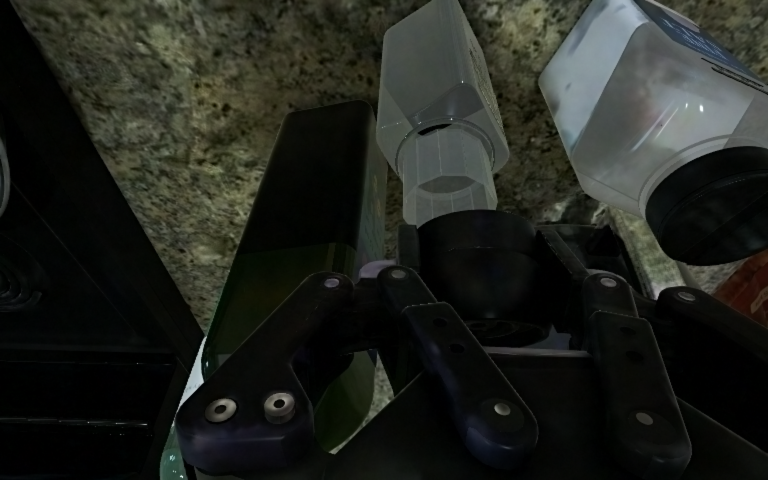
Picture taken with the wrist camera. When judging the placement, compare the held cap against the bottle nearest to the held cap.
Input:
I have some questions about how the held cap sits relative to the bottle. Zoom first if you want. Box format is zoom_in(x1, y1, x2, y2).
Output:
zoom_in(260, 90, 580, 410)
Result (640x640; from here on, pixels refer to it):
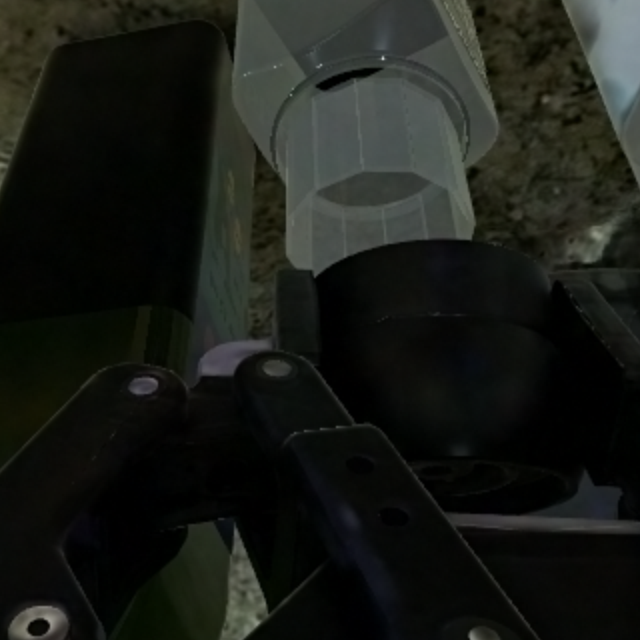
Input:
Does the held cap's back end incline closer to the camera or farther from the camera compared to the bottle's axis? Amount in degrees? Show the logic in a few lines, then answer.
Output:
Leading end at [424, 297]
30 mm back along its center line: [434, 445]
If it were straight, that would be at [441, 424]
The difference has a component of 26.9 px farther from the camera
At about 3.15 px/mm, that's 26.9 / 3.15 = 8.5 mm
Its back end leans asin(8.5 / 30) = 16° that way, so its leading end points closer to the camera
Answer: Farther, 16 degrees
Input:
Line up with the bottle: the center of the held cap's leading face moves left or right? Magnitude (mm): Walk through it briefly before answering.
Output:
Leading end at [424, 297], bottle at [378, 239]
Gap along the axis ≈ 22.2 mm
Pushed straight on, it lands at [413, 221]
Its miss has a component of 37.0 px right
Scale that way ≈ 4.7 px/mm
Offset = 37.0 / 4.7 = 7.9 mm
Answer: Left, 7.9 mm
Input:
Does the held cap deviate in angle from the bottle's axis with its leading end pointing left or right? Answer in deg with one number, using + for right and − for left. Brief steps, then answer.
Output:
Leading end at [424, 297]
30 mm back along its center line: [434, 445]
If it were straight, that would be at [441, 424]
The difference has a component of 8.2 px left
At about 5.74 px/mm, that's 8.2 / 5.74 = 1.4 mm
Its back end leans asin(1.4 / 30) = 3° that way, so its leading end points right
Answer: 3
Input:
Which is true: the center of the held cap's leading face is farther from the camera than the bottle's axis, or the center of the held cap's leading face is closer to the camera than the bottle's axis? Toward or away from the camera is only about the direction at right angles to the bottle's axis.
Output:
Closer
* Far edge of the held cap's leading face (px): [428, 343]
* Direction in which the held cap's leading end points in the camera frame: [0.02, -0.90, 0.44]
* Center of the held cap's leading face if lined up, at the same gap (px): [385, 315]
